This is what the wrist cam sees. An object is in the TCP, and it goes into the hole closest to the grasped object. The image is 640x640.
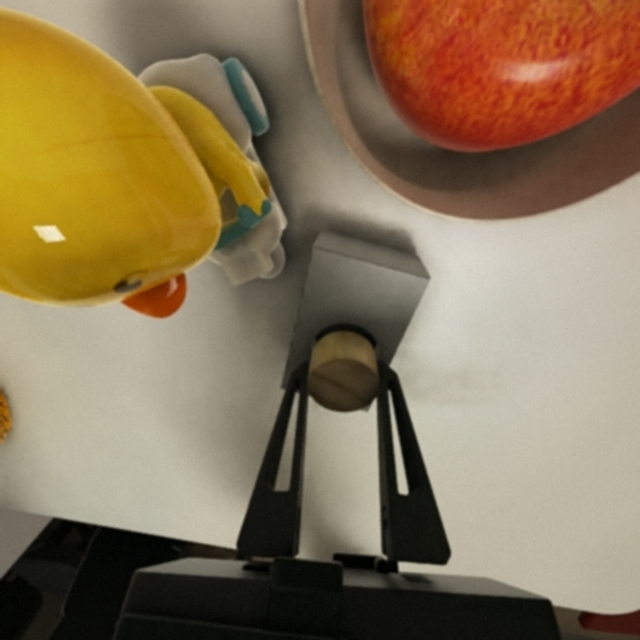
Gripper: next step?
Swing the object's rear end 3 degrees to the left, pivoting on its leading end. Then slide it straight in.
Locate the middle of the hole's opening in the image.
(344, 352)
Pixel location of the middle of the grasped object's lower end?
(343, 357)
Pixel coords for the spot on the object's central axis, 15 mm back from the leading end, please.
(343, 377)
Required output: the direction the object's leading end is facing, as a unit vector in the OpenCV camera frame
[0.07, -0.50, 0.87]
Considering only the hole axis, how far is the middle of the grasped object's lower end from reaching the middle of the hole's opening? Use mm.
4.9 mm
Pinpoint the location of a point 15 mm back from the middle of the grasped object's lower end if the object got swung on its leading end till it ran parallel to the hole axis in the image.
(341, 377)
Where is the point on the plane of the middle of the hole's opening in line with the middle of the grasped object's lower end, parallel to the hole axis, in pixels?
(343, 351)
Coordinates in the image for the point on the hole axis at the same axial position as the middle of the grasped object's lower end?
(344, 357)
